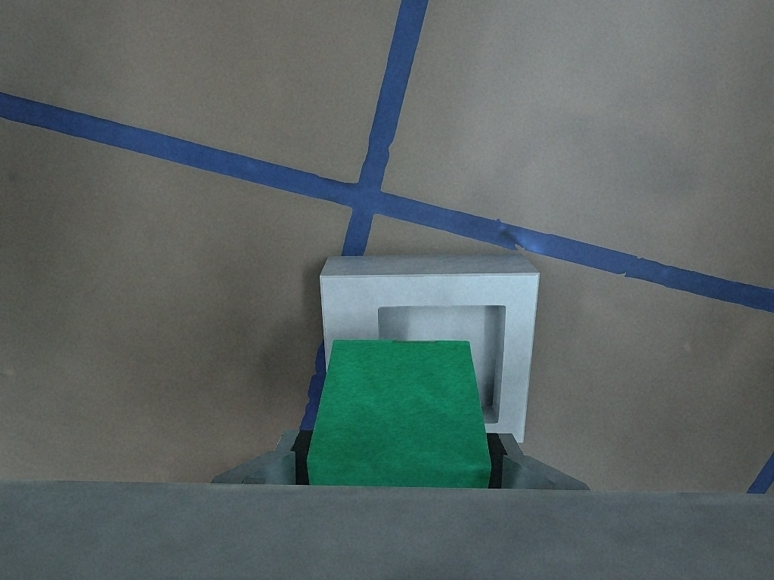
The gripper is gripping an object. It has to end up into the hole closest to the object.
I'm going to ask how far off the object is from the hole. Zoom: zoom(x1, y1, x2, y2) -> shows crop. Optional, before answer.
zoom(210, 160, 630, 580)
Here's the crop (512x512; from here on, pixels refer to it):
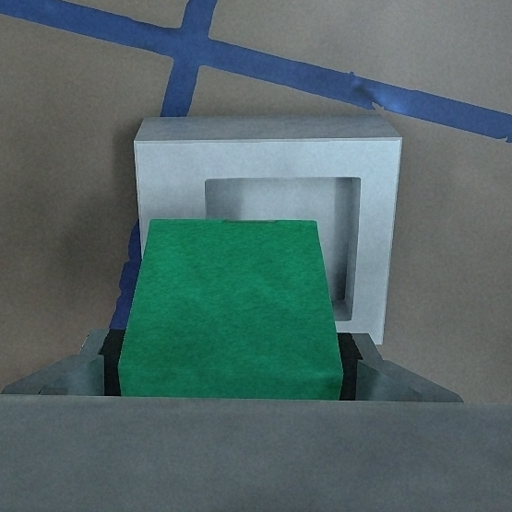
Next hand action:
Swing the object's rear end 11° towards the camera, pivoting on its leading end. Move the object 16.7 mm right and 5.2 mm away from the camera. Then push it straight in.
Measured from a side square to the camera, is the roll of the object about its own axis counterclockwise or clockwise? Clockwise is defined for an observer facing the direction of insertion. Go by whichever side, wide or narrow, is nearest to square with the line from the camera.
Clockwise
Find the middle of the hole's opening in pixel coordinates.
(281, 253)
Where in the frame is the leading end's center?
(232, 288)
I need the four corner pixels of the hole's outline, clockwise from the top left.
(203, 178), (362, 176), (351, 321), (207, 322)
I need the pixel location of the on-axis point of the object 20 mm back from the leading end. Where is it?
(233, 341)
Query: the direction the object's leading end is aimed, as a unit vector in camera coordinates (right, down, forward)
[0.01, -0.52, 0.85]
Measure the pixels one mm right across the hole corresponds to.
2.9
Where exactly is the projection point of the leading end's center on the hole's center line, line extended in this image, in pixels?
(289, 297)
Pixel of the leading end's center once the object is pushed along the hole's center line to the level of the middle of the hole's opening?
(231, 245)
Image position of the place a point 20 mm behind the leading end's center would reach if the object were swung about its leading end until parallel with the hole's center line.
(233, 329)
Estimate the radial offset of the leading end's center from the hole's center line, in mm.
17.5
